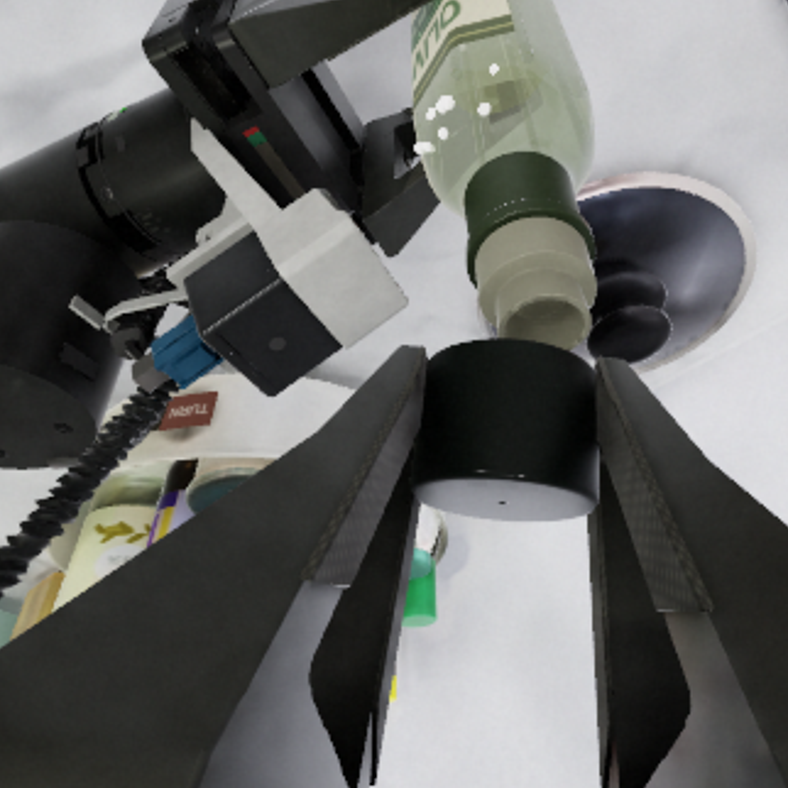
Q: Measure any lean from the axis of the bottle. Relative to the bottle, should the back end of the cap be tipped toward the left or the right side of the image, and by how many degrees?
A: Toward the right side, 12 degrees

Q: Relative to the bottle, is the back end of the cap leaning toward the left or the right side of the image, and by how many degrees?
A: Toward the left side, 12 degrees

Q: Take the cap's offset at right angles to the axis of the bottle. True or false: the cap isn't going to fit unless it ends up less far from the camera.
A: False

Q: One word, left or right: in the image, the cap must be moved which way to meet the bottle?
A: right

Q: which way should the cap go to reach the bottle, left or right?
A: right

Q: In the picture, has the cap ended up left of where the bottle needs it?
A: Yes

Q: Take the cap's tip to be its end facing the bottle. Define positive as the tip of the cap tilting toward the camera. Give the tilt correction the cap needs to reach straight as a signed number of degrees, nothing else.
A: -13
